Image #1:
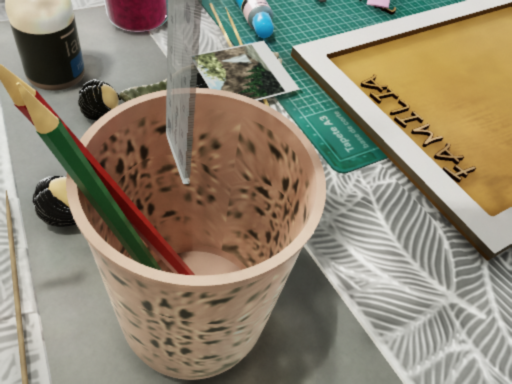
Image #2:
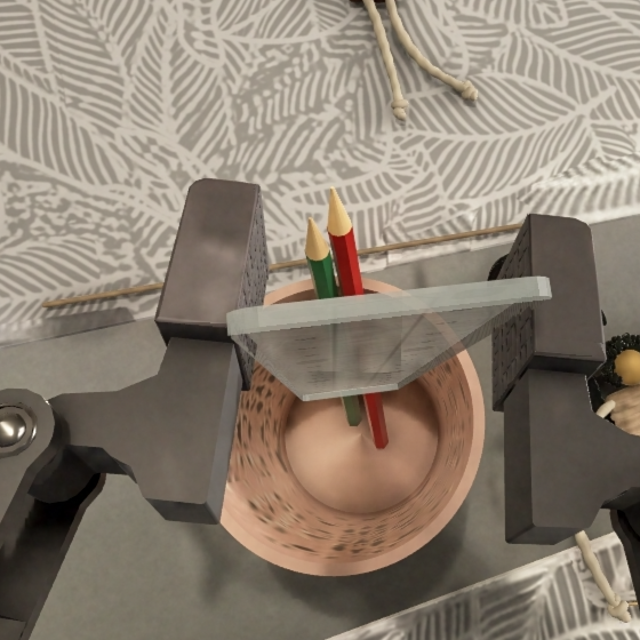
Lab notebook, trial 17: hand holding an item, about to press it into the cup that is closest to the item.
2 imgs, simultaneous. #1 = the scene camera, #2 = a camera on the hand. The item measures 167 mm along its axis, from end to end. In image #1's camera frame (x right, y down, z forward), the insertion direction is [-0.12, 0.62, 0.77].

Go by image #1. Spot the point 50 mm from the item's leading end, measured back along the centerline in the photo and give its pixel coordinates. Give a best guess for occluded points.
[182, 30]

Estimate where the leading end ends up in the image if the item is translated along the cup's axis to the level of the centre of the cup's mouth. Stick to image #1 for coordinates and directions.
[177, 163]

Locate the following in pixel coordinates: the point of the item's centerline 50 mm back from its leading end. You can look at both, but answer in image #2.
[355, 383]

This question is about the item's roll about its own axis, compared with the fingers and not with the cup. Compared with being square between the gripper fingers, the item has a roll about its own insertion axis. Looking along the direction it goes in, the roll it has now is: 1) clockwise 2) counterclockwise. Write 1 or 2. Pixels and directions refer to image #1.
2

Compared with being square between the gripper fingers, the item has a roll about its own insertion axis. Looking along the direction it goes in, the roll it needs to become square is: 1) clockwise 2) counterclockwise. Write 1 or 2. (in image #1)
1

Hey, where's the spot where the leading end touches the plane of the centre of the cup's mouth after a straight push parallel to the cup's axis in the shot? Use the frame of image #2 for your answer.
[351, 393]

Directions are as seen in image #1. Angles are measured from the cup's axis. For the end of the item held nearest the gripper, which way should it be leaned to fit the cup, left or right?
left

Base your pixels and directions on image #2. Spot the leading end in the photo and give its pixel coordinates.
[350, 392]

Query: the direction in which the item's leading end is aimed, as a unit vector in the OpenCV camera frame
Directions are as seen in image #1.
[-0.14, 0.70, 0.70]

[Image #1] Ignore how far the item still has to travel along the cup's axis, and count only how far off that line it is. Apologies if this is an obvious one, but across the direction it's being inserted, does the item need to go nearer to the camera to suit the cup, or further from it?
nearer

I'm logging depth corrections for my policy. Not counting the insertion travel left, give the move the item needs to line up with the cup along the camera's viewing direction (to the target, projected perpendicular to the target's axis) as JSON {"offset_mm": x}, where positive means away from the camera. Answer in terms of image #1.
{"offset_mm": -3.4}

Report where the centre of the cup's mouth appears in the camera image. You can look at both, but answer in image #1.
[200, 170]

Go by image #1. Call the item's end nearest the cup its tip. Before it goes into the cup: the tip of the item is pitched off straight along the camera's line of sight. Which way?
Toward the lens

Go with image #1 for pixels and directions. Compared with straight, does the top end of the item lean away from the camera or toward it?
away

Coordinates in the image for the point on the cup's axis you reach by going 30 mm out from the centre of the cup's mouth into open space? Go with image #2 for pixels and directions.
[325, 413]

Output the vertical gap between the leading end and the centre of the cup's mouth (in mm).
2.1 mm

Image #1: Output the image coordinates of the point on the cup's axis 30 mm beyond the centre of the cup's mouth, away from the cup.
[204, 108]

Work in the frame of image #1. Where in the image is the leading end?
[177, 159]

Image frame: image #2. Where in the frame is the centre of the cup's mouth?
[336, 419]
